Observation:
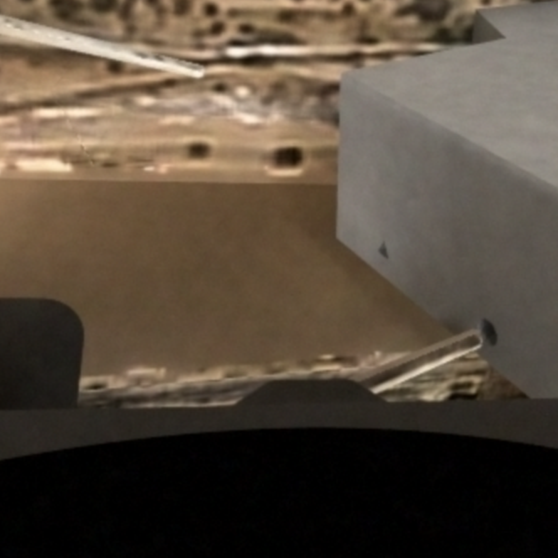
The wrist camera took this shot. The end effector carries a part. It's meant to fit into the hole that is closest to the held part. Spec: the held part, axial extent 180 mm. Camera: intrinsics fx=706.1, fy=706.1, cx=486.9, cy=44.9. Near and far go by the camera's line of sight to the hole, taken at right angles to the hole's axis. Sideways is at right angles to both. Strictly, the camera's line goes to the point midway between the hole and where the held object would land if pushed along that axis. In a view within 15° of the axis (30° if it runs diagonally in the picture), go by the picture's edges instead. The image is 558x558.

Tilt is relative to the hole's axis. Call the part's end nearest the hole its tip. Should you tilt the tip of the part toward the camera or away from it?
away

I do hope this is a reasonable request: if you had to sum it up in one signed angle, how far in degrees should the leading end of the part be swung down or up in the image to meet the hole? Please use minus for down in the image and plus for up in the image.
+6.9°
